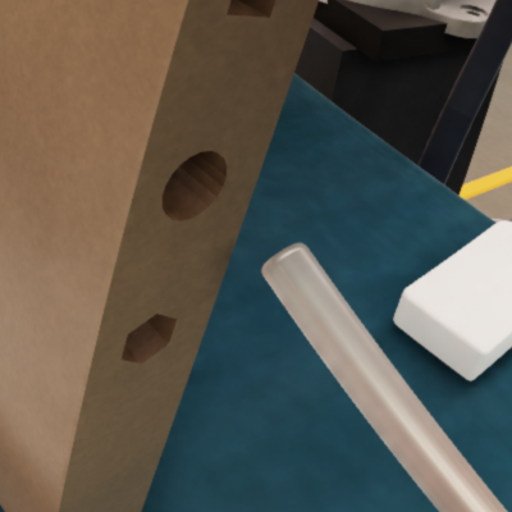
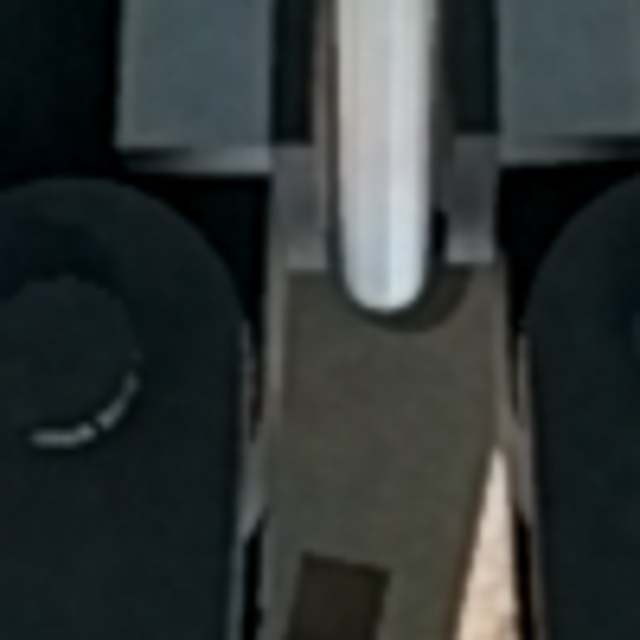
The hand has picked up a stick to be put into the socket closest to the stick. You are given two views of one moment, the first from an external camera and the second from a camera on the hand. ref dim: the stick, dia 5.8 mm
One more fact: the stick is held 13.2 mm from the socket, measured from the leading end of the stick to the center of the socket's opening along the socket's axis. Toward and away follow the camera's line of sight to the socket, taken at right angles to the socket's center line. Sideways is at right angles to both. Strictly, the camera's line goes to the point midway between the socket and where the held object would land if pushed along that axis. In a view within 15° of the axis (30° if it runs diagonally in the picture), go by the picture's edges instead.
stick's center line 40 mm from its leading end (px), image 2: x=384, y=72
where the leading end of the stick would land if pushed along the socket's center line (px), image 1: x=204, y=193
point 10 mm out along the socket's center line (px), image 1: x=252, y=232
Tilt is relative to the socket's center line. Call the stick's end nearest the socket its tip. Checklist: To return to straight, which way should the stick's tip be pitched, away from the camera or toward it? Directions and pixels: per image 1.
The tip should be pitched 19.3° away from the camera.
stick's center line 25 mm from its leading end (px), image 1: x=411, y=433
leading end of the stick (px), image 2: x=384, y=272
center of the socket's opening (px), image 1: x=195, y=186
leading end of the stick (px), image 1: x=280, y=254
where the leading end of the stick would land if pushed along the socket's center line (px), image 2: x=385, y=246
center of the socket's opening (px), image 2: x=407, y=268
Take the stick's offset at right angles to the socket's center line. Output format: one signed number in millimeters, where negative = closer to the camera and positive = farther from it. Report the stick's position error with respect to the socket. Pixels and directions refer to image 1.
2.4
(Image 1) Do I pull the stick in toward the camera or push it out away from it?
Pull it in toward the camera, 2.4 mm.
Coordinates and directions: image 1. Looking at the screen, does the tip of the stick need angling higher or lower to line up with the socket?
Lower
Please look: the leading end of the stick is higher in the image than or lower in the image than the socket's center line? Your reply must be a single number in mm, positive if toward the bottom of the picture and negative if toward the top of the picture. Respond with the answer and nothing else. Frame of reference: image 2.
-1.7
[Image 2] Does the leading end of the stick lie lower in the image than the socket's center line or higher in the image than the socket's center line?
higher
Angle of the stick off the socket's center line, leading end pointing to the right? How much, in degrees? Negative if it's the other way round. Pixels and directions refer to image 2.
-0.3
